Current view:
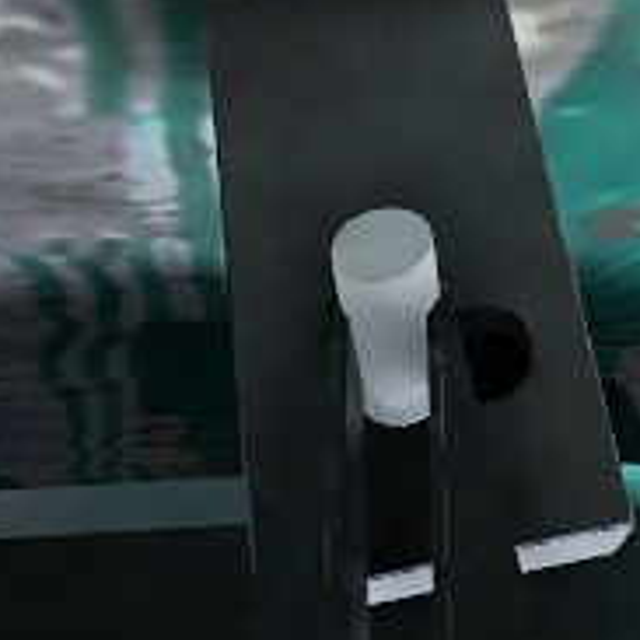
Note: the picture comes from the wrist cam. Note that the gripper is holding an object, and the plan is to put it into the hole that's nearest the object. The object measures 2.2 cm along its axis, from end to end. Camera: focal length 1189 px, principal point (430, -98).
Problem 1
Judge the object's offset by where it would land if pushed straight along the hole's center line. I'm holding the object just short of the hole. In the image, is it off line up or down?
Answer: down

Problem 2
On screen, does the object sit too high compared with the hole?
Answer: No

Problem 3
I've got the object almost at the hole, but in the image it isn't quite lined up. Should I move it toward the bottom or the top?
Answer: top

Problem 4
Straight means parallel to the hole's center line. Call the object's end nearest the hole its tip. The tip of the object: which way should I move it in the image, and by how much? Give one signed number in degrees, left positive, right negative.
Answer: 4.3°

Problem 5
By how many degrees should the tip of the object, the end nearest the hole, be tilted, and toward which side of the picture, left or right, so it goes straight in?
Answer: 4.3° to the left

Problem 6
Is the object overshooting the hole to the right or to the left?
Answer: left

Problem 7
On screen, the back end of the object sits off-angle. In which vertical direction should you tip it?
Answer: Down

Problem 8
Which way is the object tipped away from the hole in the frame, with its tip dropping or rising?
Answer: dropping
